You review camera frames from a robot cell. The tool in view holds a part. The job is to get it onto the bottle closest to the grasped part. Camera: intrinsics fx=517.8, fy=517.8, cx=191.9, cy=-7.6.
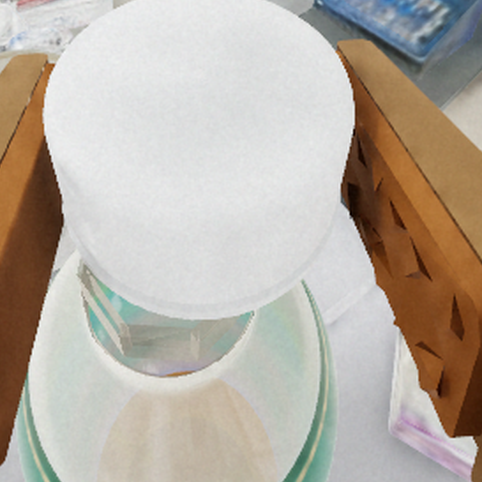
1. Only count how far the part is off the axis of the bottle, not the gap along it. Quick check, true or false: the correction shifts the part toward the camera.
False
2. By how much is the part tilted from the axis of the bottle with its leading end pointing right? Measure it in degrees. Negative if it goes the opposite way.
1
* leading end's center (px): (199, 173)
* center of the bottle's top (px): (167, 243)
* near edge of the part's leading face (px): (211, 322)
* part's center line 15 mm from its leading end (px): (198, 83)
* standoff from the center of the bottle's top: 19.6 mm
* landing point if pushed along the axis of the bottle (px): (200, 254)
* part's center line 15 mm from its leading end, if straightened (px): (199, 83)
